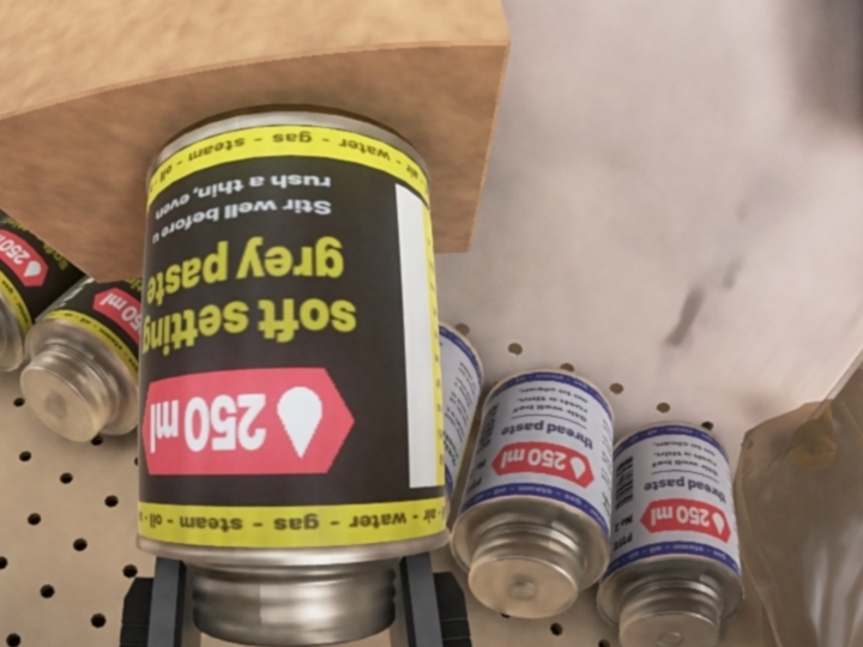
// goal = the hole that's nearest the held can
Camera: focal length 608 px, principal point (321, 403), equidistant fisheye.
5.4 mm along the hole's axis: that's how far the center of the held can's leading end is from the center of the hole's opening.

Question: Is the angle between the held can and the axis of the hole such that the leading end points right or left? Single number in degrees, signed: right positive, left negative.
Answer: 0
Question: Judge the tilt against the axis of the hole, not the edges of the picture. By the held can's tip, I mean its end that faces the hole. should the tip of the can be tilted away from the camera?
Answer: yes
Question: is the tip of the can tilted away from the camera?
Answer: no
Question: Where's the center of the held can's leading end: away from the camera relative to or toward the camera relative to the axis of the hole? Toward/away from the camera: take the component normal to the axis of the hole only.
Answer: Toward
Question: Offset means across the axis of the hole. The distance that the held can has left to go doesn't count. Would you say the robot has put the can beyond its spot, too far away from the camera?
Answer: No
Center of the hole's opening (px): (287, 188)
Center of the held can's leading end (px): (288, 188)
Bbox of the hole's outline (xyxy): [147, 103, 426, 246]
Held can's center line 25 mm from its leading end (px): (288, 289)
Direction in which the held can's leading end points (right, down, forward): [-0.02, -0.99, 0.12]
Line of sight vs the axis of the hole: 60°
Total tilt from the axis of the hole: 3°
